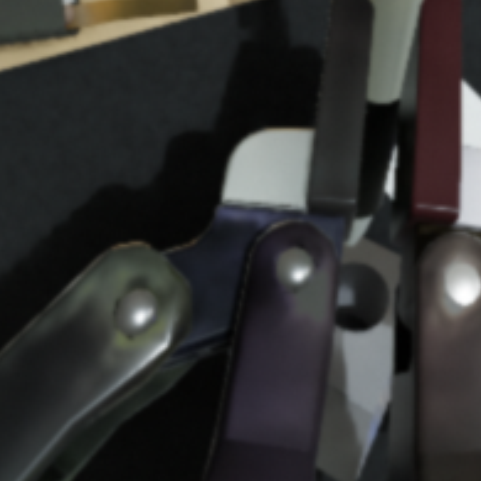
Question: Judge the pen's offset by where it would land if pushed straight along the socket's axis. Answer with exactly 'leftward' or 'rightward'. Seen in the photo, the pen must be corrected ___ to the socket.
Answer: rightward
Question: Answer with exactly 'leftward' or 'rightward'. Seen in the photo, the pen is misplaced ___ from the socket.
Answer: leftward
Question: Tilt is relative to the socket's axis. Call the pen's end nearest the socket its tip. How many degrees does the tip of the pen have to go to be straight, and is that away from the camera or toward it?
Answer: 5°, toward the camera
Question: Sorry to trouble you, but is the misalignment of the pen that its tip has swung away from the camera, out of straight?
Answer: Yes
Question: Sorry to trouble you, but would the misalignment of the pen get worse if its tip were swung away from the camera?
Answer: Yes
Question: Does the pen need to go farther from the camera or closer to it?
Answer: Closer to the camera, by 3.3 mm.
